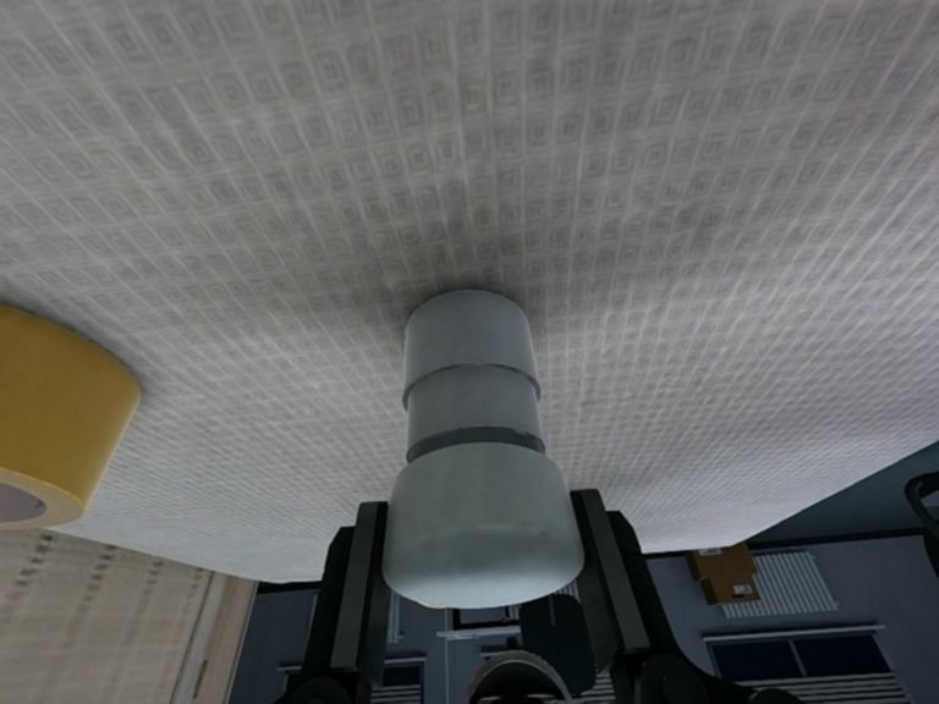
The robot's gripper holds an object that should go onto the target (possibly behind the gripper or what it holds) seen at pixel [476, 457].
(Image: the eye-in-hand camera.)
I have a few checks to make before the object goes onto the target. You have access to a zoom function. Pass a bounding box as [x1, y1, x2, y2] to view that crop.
[300, 370, 560, 630]
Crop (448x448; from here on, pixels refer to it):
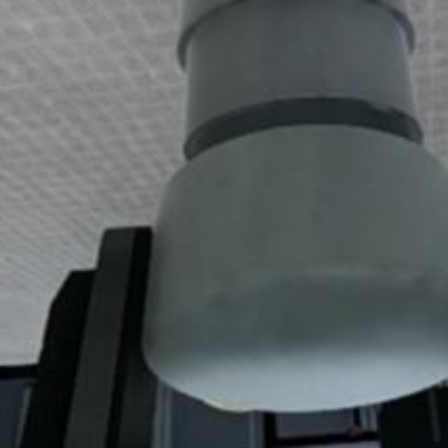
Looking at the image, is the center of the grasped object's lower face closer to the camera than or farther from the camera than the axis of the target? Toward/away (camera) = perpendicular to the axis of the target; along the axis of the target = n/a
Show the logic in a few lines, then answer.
Leading end at (307, 215), target at (303, 150)
Gap along the axis ≈ 13.4 mm
Pushed straight on, it lands at (302, 141)
Its miss has a component of 9.7 px closer to the camera
Scale that way ≈ 2.12 px/mm
Offset = 9.7 / 2.12 = 4.6 mm
Final answer: closer
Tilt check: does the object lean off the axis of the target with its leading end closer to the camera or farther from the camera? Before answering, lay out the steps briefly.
If it were straight, the object would be seen about 73° from end-on
It's seen about 61° from end-on
Its rear end leans 73 - 61 = 12° closer to the camera, so its leading end points farther from the camera
Final answer: farther
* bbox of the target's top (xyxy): [183, 96, 422, 192]
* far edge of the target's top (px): (306, 191)
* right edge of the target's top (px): (423, 142)
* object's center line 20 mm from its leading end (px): (316, 338)
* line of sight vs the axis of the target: 68°
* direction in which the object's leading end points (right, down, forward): [-0.05, -0.66, 0.75]
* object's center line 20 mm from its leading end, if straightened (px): (317, 346)
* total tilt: 12°
